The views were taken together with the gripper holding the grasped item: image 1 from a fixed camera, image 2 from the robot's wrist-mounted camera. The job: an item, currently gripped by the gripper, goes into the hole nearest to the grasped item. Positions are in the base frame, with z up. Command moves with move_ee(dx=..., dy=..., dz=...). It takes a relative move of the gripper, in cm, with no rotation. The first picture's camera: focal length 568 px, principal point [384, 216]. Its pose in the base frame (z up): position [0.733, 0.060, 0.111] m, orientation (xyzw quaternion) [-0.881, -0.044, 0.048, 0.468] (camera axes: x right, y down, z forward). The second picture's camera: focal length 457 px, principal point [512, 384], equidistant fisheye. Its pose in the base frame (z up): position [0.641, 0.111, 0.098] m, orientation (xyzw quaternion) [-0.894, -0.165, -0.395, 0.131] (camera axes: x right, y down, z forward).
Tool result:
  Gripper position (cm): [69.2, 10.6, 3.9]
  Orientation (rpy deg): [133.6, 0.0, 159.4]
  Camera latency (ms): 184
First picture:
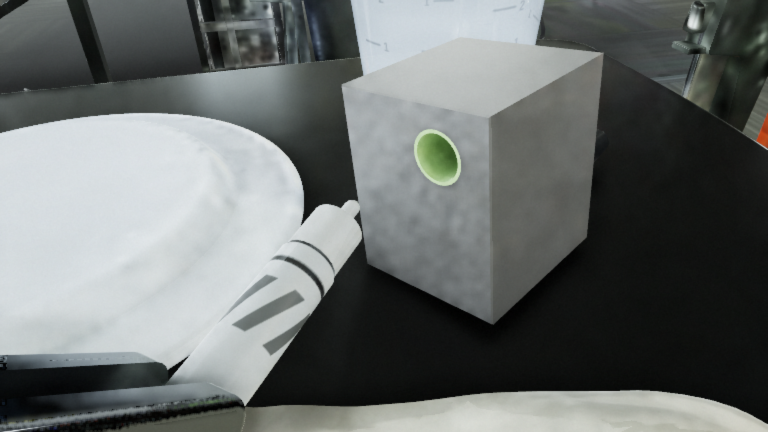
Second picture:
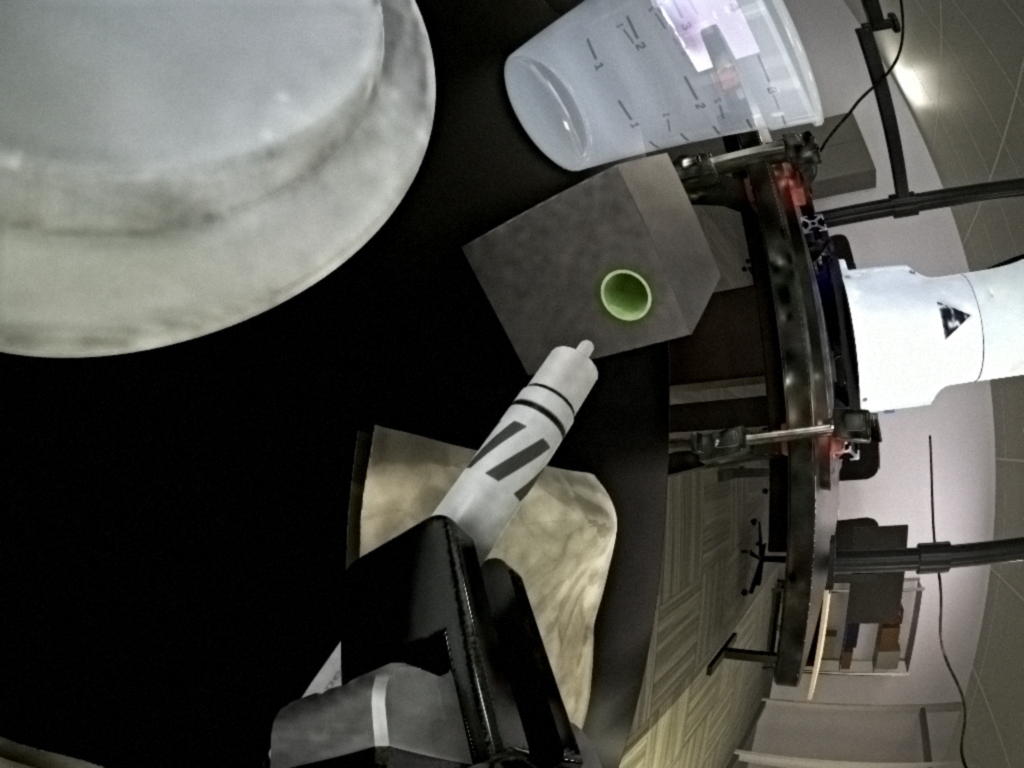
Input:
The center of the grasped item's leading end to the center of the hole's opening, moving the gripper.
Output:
move_ee(dx=1.6, dy=2.3, dz=-0.1)
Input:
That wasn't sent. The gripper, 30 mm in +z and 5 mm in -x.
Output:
move_ee(dx=-0.5, dy=0.0, dz=3.0)
